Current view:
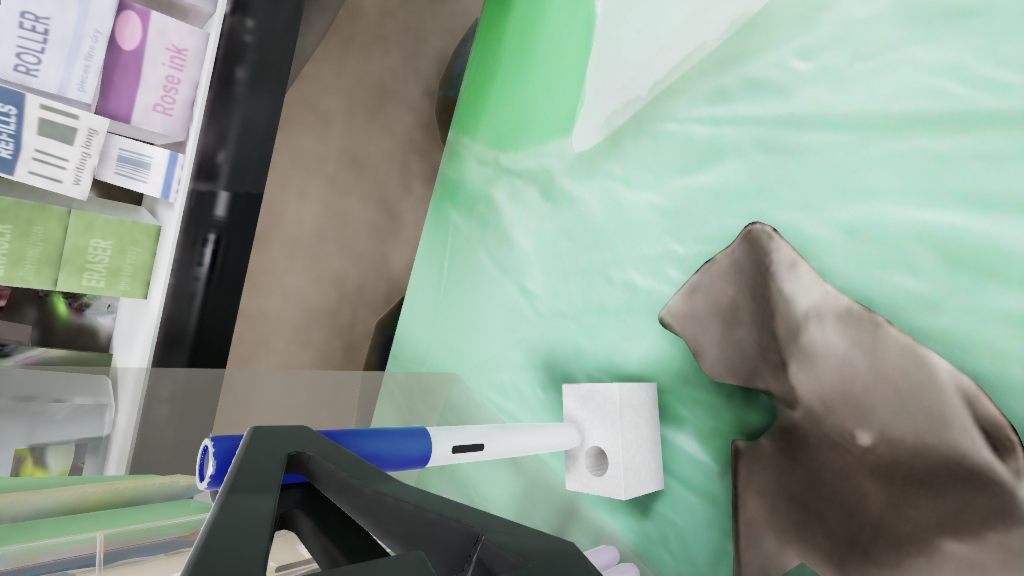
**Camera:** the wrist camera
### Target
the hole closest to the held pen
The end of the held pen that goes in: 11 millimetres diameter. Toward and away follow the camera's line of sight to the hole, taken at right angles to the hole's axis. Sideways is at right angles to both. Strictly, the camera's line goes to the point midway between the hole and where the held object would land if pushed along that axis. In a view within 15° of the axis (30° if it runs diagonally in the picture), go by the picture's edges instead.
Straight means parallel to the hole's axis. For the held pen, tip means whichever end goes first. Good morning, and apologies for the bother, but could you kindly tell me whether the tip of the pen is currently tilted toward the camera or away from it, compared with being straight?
Away

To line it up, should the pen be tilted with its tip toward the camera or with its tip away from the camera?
Tilt it 2° with its tip toward the camera.

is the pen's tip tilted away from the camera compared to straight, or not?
yes

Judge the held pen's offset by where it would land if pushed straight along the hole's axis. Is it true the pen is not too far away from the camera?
No

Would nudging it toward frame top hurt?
Yes

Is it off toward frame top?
Yes
